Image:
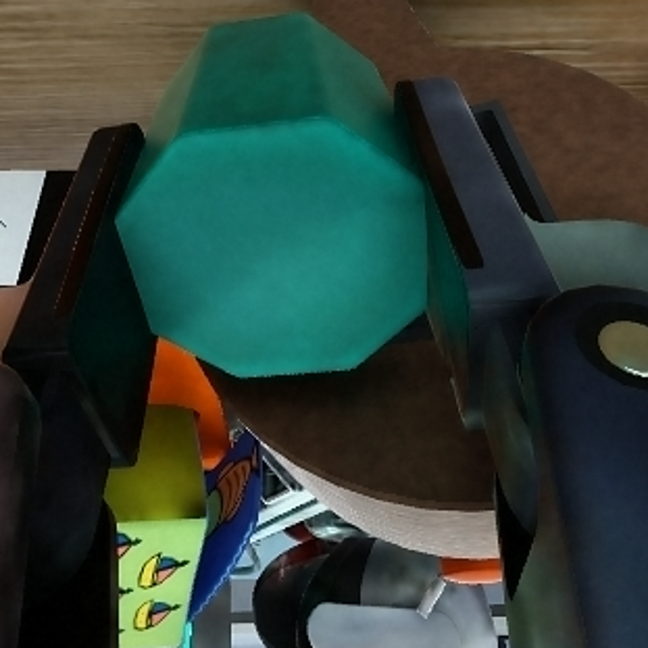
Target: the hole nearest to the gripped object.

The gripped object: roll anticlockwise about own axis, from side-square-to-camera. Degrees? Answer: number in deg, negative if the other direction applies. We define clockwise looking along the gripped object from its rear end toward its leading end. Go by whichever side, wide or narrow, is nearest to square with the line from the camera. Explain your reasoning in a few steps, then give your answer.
Across its leading end, its midline runs from (234, 279) to (346, 269)
Square to the camera, that would run from (234, 282) to (345, 266)
So it's rolled about 3° clockwise
Answer: -3
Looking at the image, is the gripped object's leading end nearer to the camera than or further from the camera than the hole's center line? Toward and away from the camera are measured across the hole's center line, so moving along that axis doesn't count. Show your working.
Leading end at (289, 274), hole at (415, 214)
Gap along the axis ≈ 12.8 mm
Pushed straight in, it lands at (306, 309)
Its miss has a component of 65.1 px nearer to the camera
Scale that way ≈ 4.69 px/mm
Offset = 65.1 / 4.69 = 13.9 mm
Answer: nearer
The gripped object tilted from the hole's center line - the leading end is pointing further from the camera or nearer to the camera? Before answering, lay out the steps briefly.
If it were straight, the gripped object would be seen about 33° from end-on
It's seen about 50° from end-on
Its rear end leans 50 - 33 = 17° further from the camera, so its leading end points nearer to the camera
Answer: nearer
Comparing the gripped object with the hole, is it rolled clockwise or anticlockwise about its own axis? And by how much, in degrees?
anticlockwise, 1 deg
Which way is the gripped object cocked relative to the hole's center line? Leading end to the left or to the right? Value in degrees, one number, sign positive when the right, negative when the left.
-10
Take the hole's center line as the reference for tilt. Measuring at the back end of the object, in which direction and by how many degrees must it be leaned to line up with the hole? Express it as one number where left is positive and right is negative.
+10°
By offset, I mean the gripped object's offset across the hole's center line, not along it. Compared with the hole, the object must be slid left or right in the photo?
Right
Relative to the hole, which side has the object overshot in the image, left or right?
Left
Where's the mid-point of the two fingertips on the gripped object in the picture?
(272, 165)
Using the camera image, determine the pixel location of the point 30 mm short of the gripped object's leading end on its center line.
(264, 108)
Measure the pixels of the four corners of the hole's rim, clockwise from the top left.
(299, 153), (491, 109), (582, 301), (323, 342)
